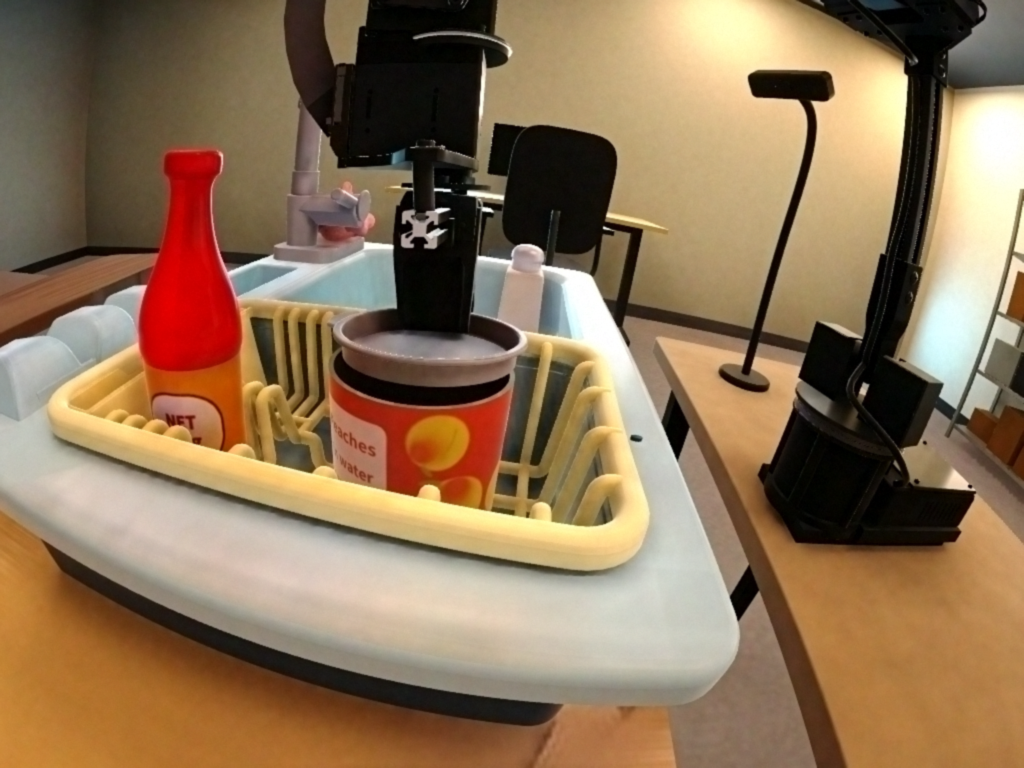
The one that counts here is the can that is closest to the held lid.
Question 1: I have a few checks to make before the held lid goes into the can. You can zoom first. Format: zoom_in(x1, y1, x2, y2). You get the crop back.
zoom_in(330, 180, 690, 540)
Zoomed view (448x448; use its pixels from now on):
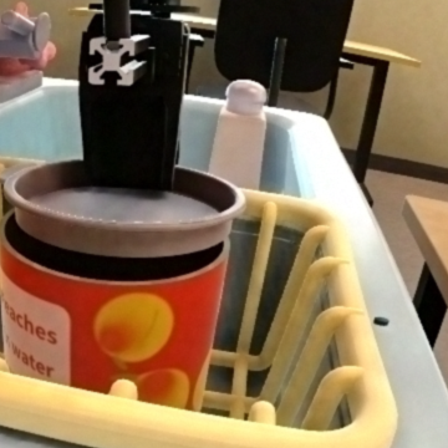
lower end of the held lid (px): x=123, y=216
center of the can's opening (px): x=114, y=229
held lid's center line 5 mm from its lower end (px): x=124, y=198
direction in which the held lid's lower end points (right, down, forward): [-0.12, 0.93, 0.36]
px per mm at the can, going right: 3.7
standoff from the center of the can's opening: 3 mm
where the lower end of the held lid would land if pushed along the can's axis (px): x=122, y=227
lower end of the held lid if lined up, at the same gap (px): x=115, y=218
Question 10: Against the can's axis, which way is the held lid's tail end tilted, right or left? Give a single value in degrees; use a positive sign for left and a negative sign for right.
1
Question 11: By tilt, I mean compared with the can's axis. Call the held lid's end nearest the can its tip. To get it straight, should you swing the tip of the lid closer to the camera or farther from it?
farther
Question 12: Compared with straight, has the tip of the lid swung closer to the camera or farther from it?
closer
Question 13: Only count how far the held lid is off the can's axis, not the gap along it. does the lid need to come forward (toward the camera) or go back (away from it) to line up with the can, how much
forward, 2 mm
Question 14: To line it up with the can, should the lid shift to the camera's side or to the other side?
the camera's side
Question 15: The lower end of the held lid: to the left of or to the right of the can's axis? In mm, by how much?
right, 2 mm
